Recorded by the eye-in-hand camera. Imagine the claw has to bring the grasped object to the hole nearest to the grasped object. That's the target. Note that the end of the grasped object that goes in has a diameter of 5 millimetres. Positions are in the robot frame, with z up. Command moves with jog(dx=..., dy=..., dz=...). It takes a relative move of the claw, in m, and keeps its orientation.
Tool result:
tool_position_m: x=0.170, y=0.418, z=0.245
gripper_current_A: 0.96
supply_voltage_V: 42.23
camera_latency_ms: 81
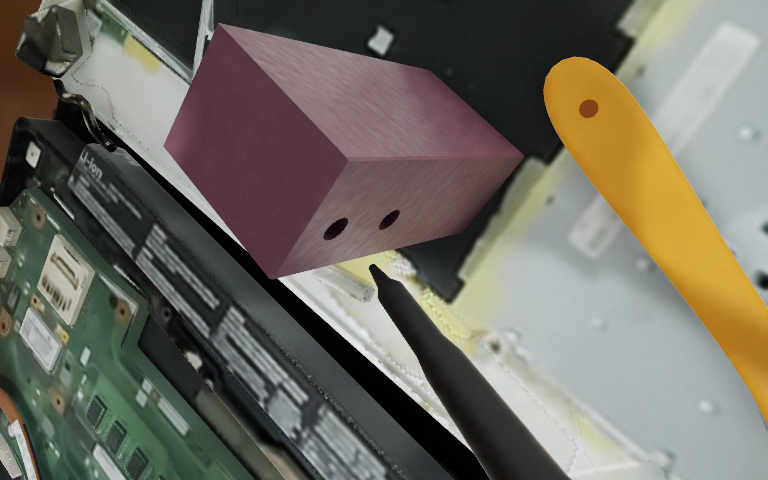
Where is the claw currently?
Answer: x=0.170, y=0.418, z=0.245
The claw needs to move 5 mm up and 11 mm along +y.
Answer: jog(dx=0.000, dy=0.011, dz=0.005)
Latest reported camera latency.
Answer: 81 ms
